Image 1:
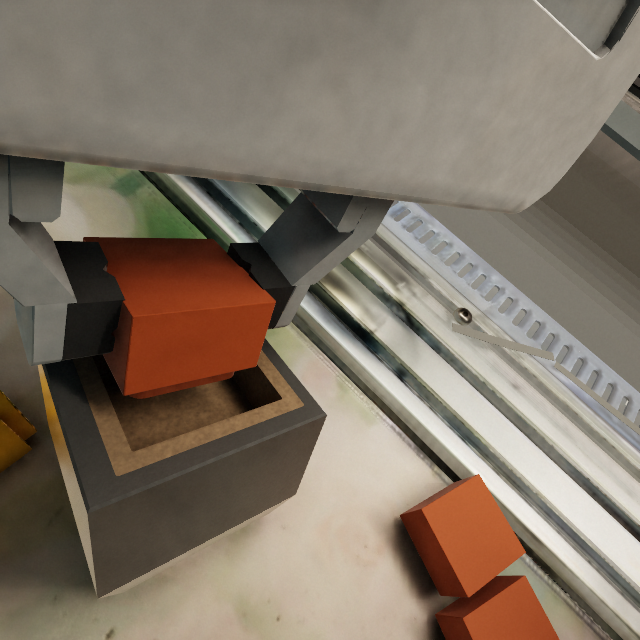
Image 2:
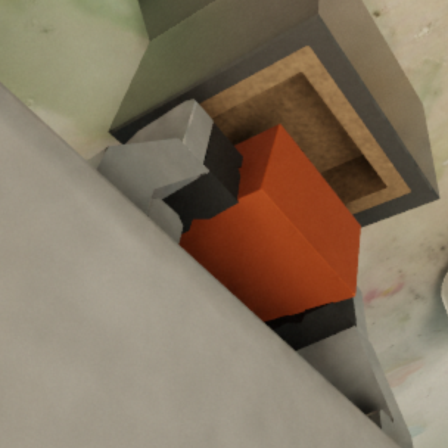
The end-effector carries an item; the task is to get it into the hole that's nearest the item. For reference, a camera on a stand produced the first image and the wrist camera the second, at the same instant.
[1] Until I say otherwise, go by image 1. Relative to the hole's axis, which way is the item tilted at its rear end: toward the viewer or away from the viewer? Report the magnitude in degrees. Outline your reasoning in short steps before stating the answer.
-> Leading end at (166, 354)
20 mm back along its center line: (178, 285)
If it were straight, that would be at (170, 288)
The difference has a component of 3.9 px away from the viewer
At about 2.49 px/mm, that's 3.9 / 2.49 = 1.6 mm
Its rear end leans asin(1.6 / 20) = 5° that way, so its leading end points toward the viewer
So: 5 degrees away
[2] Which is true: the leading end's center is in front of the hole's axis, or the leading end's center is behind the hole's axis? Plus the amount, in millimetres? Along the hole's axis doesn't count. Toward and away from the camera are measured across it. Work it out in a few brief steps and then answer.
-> Image 1: leading end at (166, 354), hole at (184, 369)
Image 2: leading end at (268, 188), hole at (278, 166)
Let g be the gap along the axis, d the offset away from image 1's camera, and s the offset to the right in image 1
s ≈ -4.5 mm
In image 1 it looks 3.5 mm out along the axis: 0.71 g + 0.7 d + 0.02 s = 3.5
In image 2 it looks -1.7 mm across the axis (right is positive): -0.96 d - 0.27 s = -1.7
Solving: g = 2.1 mm, d = 3.0 mm
So: 3.0 mm behind
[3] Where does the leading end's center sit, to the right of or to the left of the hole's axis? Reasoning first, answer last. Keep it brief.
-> Leading end at (166, 354), hole at (184, 369)
Gap along the axis ≈ 2.0 mm
Pushed straight in, it lands at (166, 360)
Its miss has a component of 18.9 px to the left
Scale that way ≈ 4.19 px/mm
Offset = 18.9 / 4.19 = 4.5 mm
So: left
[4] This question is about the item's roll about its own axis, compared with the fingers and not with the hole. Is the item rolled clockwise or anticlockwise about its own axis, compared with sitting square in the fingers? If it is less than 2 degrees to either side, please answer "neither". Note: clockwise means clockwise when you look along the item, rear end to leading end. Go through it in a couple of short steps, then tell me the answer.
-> Across its leading end, its midline runs from (110, 364) to (214, 346)
Square in the fingers, that would run from (110, 364) to (214, 346)
So it's rolled about 0°
So: neither
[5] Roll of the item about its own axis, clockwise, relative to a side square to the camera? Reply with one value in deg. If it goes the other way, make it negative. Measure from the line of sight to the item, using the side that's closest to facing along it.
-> -27
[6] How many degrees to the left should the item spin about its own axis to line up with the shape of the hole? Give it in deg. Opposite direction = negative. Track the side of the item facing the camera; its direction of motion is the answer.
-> 1
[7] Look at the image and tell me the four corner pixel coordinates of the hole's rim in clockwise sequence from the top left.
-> (85, 340), (219, 314), (282, 398), (132, 452)
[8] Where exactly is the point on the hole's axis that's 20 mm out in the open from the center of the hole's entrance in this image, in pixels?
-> (190, 305)
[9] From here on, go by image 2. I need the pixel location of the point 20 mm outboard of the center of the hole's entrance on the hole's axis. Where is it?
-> (270, 236)
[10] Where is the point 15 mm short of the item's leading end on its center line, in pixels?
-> (254, 236)
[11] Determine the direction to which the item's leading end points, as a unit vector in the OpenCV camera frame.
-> [0.11, -0.67, 0.74]
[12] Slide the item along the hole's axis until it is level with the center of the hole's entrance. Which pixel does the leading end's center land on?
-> (268, 182)
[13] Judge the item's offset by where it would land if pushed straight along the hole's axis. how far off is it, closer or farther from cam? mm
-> farther, 5.2 mm
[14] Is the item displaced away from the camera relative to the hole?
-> Yes
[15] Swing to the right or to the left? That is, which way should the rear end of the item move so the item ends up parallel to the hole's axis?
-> right
